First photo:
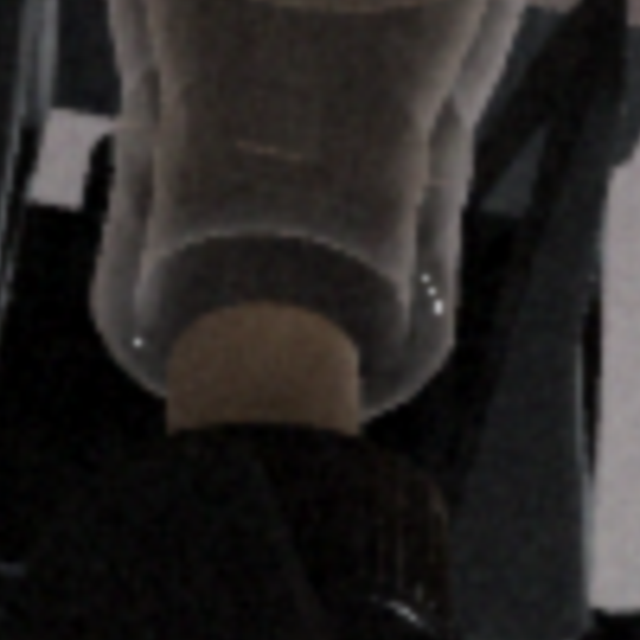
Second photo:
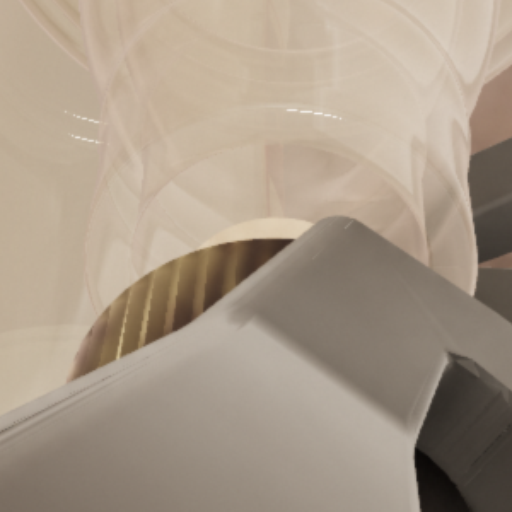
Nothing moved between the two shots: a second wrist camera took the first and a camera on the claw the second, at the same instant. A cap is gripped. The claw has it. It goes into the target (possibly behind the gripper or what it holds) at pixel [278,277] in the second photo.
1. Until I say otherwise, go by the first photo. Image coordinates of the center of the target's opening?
(269, 327)
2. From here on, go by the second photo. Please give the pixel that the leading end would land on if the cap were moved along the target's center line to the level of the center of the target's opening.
(277, 279)
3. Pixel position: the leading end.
(276, 302)
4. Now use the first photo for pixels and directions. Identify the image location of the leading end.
(263, 353)
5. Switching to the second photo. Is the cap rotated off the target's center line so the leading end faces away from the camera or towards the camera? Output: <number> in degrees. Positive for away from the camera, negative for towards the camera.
5.9
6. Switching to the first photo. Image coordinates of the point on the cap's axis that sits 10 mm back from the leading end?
(262, 459)
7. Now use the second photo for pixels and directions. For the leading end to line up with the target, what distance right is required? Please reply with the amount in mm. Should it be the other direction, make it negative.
0.1
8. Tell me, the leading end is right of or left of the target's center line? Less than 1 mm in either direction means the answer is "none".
none
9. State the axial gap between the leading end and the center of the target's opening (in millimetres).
2.9 mm
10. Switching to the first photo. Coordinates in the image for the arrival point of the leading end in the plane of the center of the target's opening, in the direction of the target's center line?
(267, 326)
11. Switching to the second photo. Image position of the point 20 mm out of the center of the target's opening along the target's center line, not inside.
(273, 458)
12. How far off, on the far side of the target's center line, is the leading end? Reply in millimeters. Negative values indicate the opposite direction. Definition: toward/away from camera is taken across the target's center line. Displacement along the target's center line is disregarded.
0.2
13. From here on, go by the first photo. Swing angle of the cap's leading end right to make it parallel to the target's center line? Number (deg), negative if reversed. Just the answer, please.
5.4
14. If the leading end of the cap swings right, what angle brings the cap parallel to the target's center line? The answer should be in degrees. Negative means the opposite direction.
5.4
